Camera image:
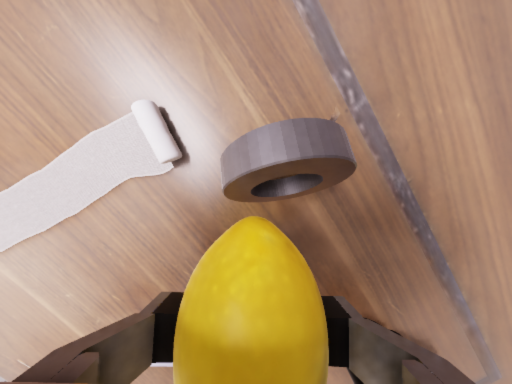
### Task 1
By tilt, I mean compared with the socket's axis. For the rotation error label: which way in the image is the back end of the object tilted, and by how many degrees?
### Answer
Left, 10°
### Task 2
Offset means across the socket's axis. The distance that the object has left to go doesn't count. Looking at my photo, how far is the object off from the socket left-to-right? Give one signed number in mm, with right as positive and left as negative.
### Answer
-16 mm
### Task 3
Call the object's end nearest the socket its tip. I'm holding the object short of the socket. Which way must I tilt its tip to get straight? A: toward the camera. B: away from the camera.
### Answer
B
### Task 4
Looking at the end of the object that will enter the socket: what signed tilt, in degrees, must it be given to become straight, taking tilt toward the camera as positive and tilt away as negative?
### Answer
-11°
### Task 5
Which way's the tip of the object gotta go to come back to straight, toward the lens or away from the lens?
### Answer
Away
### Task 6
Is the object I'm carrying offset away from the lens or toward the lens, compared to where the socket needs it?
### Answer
It's offset toward the lens.
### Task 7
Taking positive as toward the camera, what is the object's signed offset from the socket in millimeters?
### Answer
+4 mm
